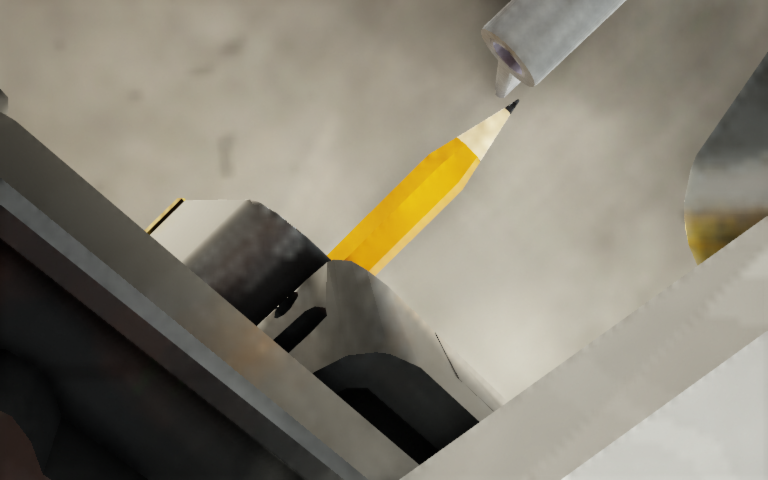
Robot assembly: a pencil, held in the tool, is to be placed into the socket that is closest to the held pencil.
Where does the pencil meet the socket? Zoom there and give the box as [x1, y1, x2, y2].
[420, 30, 680, 290]
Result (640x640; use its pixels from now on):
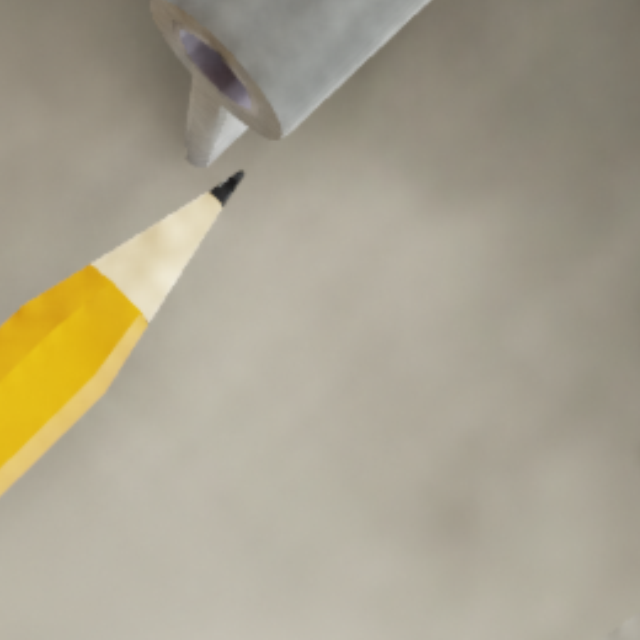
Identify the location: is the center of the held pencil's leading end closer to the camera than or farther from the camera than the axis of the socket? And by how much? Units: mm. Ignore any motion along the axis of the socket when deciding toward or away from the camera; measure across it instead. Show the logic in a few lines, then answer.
Leading end at [242, 172], socket at [215, 69]
Gap along the axis ≈ 4.8 mm
Pushed straight in, it lands at [298, 120]
Its miss has a component of 26.1 px closer to the camera
Scale that way ≈ 3.58 px/mm
Offset = 26.1 / 3.58 = 7.3 mm
Answer: Closer, 7.3 mm
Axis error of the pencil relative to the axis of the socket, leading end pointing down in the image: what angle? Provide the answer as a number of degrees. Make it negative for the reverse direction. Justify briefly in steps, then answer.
Leading end at [242, 172]
20 mm back along its center line: [18, 394]
If it were straight, that would be at [13, 388]
The difference has a component of 7.2 px down in the image
At about 15.67 px/mm, that's 7.2 / 15.67 = 0.5 mm
Its back end leans asin(0.5 / 20) = 1° that way, so its leading end points up in the image
Answer: -1
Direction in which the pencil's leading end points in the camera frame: [0.71, -0.70, -0.04]
